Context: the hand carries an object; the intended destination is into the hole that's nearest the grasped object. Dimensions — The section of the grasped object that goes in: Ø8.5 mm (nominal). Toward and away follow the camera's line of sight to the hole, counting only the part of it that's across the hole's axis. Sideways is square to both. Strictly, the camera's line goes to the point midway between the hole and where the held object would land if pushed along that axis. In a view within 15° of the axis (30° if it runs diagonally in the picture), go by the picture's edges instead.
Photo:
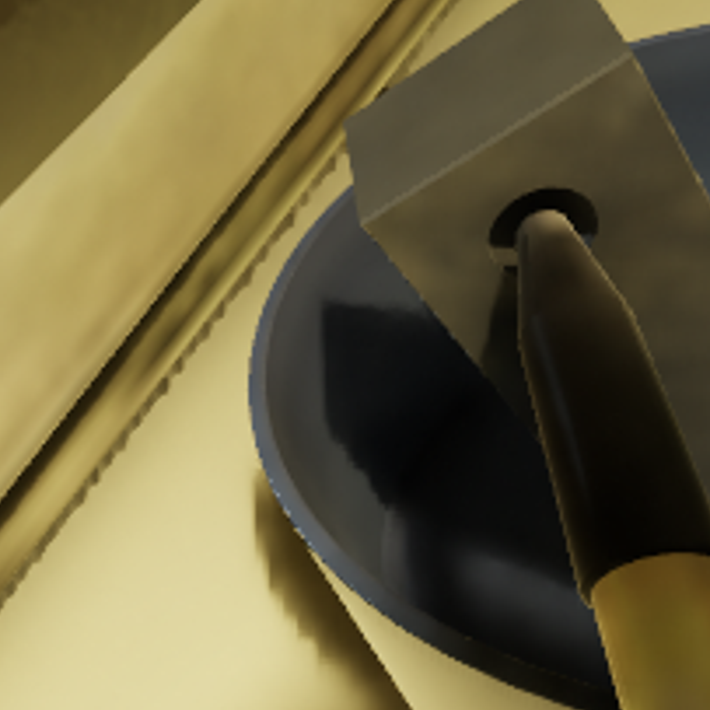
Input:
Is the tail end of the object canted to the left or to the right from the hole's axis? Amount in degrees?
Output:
2° left

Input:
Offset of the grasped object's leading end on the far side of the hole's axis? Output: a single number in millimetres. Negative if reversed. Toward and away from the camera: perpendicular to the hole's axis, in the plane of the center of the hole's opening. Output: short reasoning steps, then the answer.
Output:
Leading end at (541, 227), hole at (542, 234)
Gap along the axis ≈ 1.5 mm
Pushed straight in, it lands at (537, 217)
Its miss has a component of 17.2 px nearer to the camera
Scale that way ≈ 9.4 px/mm
Offset = 17.2 / 9.4 = 1.8 mm
Answer: -1.8

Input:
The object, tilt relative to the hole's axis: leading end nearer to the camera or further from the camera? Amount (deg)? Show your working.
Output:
Leading end at (541, 227)
30 mm back along its center line: (640, 532)
If it were straight, that would be at (648, 496)
The difference has a component of 36.2 px further from the camera
At about 9.73 px/mm, that's 36.2 / 9.73 = 3.7 mm
Its tail end leans asin(3.7 / 30) = 7° that way, so its leading end points nearer to the camera
Answer: 7° nearer
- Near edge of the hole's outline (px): (526, 193)
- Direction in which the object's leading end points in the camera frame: [0.00, -0.79, 0.62]
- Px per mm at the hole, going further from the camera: 9.3
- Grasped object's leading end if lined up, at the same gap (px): (546, 244)
